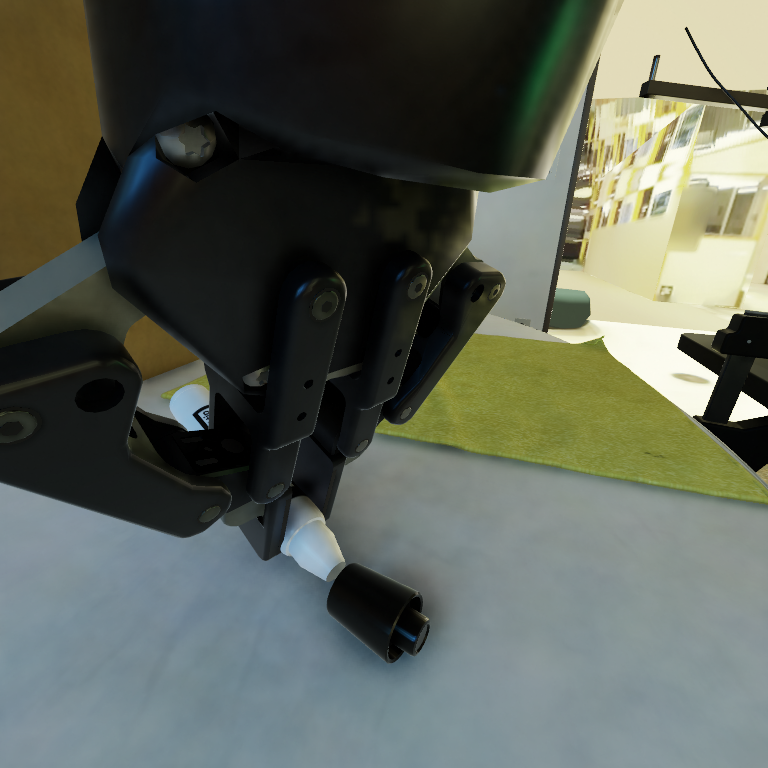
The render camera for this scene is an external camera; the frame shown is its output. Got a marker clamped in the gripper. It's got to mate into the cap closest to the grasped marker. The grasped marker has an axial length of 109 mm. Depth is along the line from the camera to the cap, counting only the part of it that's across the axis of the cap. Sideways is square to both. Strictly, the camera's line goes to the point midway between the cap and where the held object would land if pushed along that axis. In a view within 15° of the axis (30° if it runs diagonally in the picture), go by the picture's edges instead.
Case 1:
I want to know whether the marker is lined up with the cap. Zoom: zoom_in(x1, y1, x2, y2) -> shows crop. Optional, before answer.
zoom_in(250, 470, 400, 620)
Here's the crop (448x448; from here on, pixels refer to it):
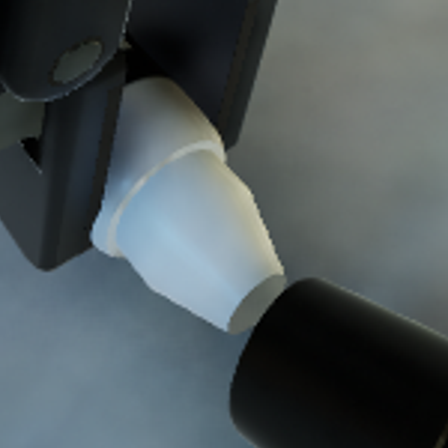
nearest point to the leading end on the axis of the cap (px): (241, 327)
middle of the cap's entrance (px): (280, 353)
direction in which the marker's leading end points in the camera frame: [0.69, 0.49, -0.54]
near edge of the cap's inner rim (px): (253, 336)
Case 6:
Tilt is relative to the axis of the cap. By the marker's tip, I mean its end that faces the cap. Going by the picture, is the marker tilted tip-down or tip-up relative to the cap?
tip-down
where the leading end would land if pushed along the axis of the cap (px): (296, 328)
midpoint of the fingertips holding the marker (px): (97, 144)
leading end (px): (257, 303)
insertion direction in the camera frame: [0.82, 0.23, -0.52]
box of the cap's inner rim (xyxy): [233, 283, 324, 424]
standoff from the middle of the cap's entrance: 5.5 mm
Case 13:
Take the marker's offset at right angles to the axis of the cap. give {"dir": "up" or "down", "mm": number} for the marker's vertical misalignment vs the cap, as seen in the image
{"dir": "up", "mm": 2.8}
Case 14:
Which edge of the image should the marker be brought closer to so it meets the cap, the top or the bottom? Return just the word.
bottom
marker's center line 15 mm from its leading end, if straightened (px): (157, 241)
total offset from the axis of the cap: 2.8 mm
